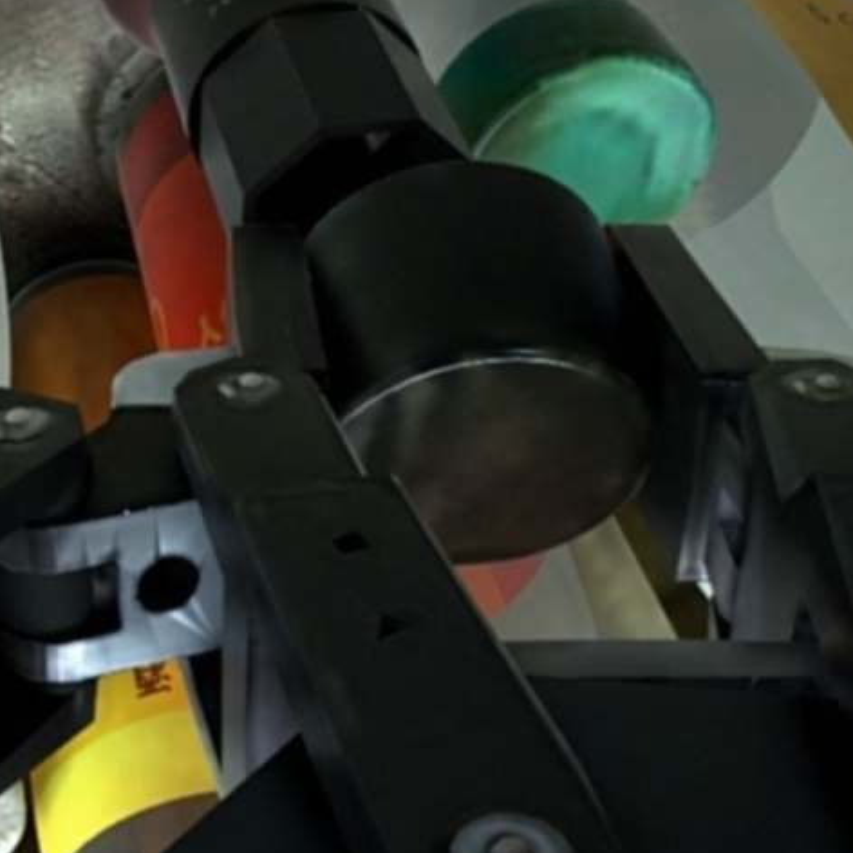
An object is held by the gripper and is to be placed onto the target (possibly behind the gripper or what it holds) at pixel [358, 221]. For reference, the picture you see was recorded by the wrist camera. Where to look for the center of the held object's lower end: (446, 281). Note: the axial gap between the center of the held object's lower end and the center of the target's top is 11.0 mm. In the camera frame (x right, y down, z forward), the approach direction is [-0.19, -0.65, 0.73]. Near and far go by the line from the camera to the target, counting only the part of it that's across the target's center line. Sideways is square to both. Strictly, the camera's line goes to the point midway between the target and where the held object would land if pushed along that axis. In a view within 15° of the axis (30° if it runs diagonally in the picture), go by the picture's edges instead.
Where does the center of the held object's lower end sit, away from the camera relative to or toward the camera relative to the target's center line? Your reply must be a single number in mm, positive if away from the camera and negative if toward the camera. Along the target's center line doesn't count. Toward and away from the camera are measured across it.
3
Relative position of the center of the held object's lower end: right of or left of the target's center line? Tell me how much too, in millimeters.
6 mm right
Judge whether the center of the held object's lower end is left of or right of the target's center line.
right
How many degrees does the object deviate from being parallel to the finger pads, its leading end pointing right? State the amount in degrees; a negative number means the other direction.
-1.3
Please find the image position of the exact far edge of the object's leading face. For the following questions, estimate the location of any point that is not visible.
(489, 379)
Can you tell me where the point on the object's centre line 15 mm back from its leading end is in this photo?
(468, 386)
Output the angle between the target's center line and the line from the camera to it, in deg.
43.2
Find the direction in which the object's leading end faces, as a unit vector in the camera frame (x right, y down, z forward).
[-0.03, -0.70, 0.72]
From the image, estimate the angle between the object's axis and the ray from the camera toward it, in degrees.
45.8
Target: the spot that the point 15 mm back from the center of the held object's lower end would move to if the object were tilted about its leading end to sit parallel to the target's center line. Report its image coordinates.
(494, 379)
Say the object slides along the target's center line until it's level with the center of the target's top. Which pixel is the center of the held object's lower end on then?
(415, 216)
